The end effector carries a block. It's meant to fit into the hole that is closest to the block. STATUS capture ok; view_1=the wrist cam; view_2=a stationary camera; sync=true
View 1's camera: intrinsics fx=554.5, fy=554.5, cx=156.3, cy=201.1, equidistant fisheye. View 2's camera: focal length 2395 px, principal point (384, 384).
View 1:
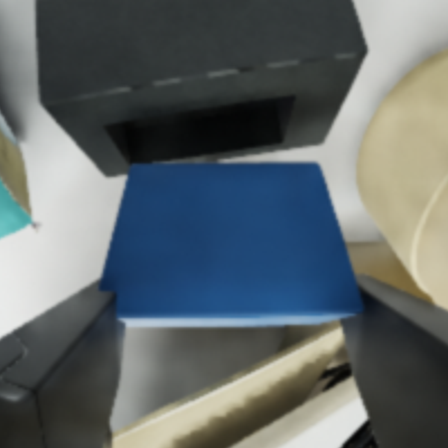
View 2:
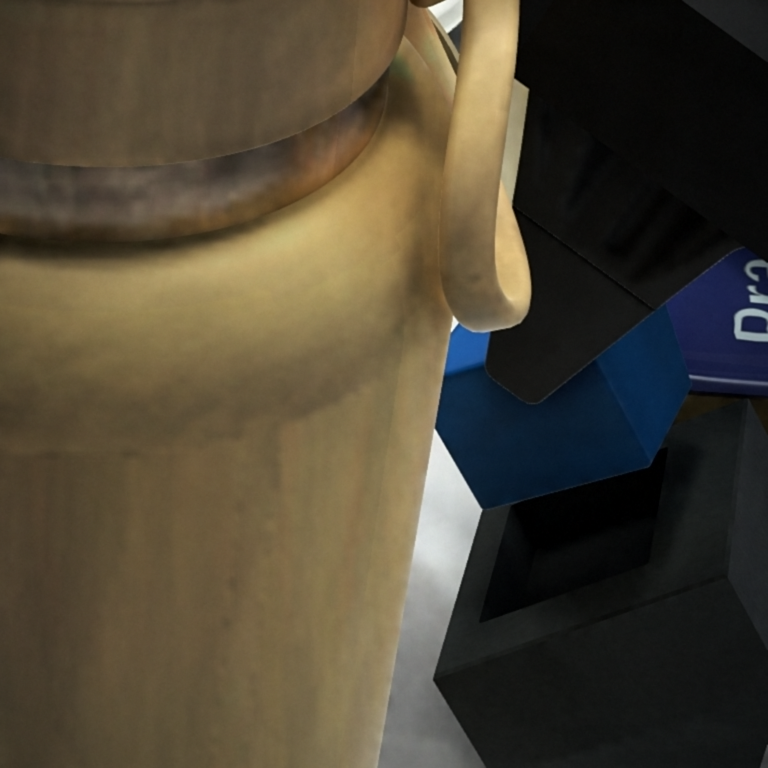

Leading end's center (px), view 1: (220, 187)
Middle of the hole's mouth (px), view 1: (203, 134)
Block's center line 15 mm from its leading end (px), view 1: (222, 256)
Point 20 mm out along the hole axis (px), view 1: (215, 215)
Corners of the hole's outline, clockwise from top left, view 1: (102, 125), (296, 94), (283, 143), (130, 167)
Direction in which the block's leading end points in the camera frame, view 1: [0.00, -0.96, 0.27]
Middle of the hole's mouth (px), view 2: (575, 532)
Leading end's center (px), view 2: (589, 448)
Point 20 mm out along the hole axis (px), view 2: (527, 446)
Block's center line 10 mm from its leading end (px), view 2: (569, 399)
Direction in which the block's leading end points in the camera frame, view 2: [0.39, 0.88, 0.26]
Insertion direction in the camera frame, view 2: [0.48, 0.81, 0.34]
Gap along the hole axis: 16.1 mm
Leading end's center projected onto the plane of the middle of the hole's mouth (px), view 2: (628, 518)
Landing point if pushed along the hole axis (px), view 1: (209, 117)

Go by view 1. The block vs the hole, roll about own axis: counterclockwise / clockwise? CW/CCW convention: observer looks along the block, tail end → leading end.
Clockwise

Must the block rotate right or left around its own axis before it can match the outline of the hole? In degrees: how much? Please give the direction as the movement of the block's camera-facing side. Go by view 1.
5° left

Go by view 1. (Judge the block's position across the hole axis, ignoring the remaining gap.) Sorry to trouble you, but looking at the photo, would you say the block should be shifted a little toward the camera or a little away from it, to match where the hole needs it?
away

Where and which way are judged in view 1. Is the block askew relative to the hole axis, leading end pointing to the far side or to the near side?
Far side

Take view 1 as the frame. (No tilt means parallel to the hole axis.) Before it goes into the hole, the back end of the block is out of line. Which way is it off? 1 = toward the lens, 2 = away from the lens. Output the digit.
1

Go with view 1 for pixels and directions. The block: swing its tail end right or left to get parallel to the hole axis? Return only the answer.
Right

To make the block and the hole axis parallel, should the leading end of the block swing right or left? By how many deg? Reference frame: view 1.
7° left
